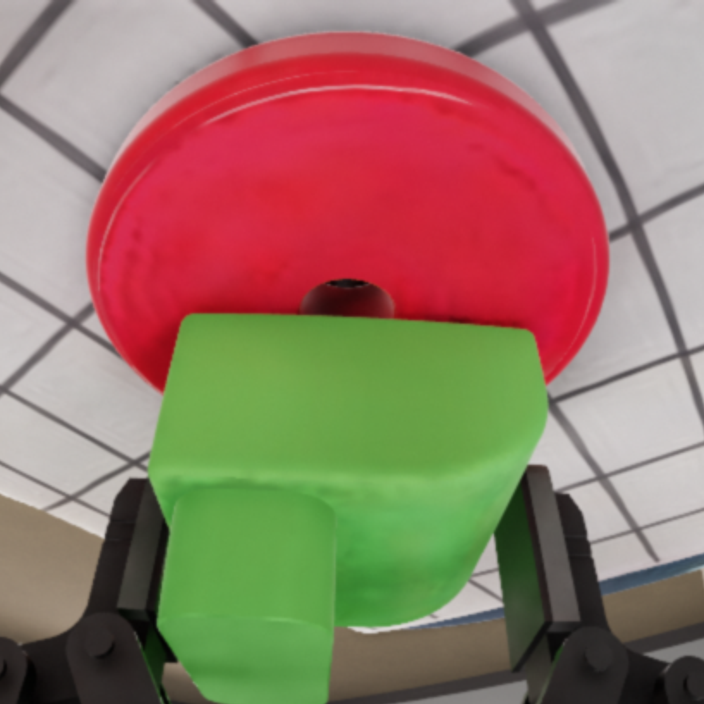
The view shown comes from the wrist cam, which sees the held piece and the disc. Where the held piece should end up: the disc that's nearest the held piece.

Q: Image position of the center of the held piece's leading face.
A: x=351, y=425
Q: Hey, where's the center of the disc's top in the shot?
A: x=347, y=315
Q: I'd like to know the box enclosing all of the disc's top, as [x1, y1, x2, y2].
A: [87, 75, 606, 454]
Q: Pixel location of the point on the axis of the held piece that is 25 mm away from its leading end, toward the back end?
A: x=349, y=528
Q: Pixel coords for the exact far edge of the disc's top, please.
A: x=347, y=455
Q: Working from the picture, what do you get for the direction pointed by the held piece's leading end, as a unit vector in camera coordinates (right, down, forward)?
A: [0.02, -0.86, 0.51]
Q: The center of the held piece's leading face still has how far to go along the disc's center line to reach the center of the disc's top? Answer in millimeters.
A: 3 mm
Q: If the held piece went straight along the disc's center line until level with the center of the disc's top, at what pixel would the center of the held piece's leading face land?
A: x=351, y=413
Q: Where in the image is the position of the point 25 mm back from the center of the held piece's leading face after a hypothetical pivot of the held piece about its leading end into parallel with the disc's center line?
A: x=350, y=530
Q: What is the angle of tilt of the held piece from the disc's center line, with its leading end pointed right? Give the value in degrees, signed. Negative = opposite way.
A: 1
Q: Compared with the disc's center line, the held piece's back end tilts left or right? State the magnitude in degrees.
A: 1° left
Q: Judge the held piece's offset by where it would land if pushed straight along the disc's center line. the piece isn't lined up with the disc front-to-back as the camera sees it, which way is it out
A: back, away from the camera
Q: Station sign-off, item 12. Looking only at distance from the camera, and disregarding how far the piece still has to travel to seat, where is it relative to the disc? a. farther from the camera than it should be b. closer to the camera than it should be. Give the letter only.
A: a
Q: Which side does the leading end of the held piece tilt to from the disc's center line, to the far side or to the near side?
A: Far side
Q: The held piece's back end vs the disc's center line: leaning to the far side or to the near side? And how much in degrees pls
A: 2° to the near side
